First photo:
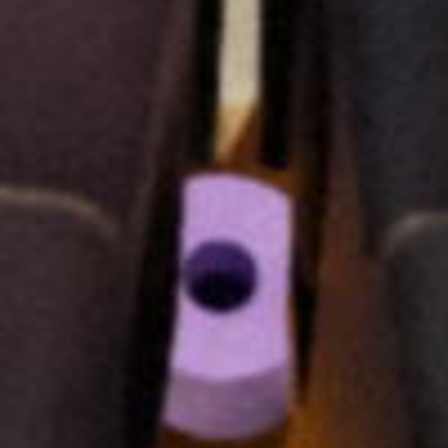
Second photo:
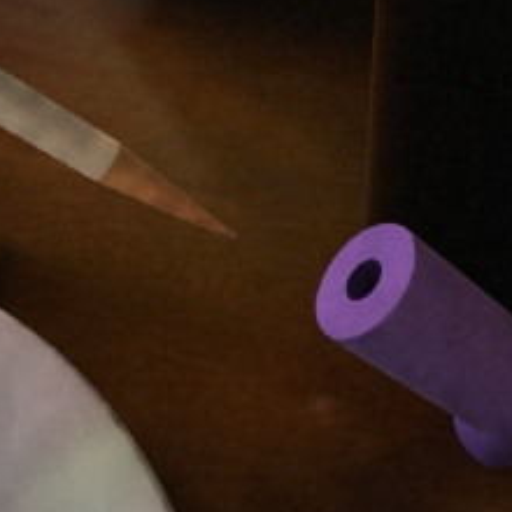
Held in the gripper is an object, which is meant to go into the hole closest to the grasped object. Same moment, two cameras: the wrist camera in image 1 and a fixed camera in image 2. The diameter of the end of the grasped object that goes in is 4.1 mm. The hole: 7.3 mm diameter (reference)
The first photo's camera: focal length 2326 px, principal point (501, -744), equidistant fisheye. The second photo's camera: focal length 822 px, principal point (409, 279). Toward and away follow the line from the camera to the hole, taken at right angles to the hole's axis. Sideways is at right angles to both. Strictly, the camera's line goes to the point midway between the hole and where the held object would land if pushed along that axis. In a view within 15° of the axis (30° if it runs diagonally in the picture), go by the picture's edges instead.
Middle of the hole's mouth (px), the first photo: (219, 276)
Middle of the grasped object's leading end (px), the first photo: (222, 155)
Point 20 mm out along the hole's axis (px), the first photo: (219, 228)
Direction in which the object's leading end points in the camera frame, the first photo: [-0.13, 0.66, 0.74]
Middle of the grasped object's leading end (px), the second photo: (237, 239)
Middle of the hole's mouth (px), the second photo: (363, 279)
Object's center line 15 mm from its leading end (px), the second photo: (146, 184)
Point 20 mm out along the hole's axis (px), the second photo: (268, 211)
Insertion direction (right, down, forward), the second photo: [0.62, 0.47, 0.62]
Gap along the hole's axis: 19.6 mm
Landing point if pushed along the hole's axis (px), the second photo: (331, 302)
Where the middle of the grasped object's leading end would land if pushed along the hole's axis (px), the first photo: (222, 208)

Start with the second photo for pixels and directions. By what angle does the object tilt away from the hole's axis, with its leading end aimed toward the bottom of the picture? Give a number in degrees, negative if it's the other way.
-3

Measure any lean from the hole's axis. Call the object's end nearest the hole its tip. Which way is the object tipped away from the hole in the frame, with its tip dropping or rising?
rising

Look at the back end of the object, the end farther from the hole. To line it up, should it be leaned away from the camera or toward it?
Toward it

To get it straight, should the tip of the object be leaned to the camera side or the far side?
Lean it 3° to the far side.

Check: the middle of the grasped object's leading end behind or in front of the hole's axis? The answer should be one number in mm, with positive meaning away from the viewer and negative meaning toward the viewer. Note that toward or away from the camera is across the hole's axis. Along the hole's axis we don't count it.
3.6

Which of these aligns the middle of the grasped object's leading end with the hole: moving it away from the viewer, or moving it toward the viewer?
Toward

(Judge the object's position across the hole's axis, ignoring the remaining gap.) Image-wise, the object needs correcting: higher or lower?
Higher

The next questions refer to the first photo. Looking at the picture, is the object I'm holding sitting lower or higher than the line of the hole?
higher

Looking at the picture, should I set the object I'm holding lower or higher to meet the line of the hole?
lower
